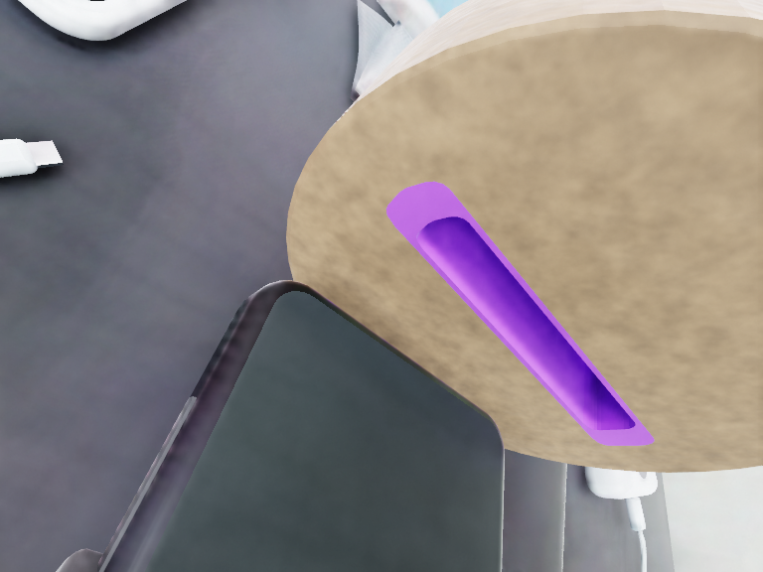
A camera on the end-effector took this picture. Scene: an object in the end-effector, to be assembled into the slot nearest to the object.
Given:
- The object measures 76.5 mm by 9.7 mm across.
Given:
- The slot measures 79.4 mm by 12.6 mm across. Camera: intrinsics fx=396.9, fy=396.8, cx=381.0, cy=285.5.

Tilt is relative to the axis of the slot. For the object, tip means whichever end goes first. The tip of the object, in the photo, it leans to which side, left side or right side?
left
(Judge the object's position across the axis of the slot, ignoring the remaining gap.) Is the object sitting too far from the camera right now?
Yes
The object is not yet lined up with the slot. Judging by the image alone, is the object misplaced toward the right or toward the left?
Toward the left
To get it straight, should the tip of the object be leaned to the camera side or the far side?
Lean it 3° to the far side.
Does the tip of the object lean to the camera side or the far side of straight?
It leans to the camera side, by 3°.
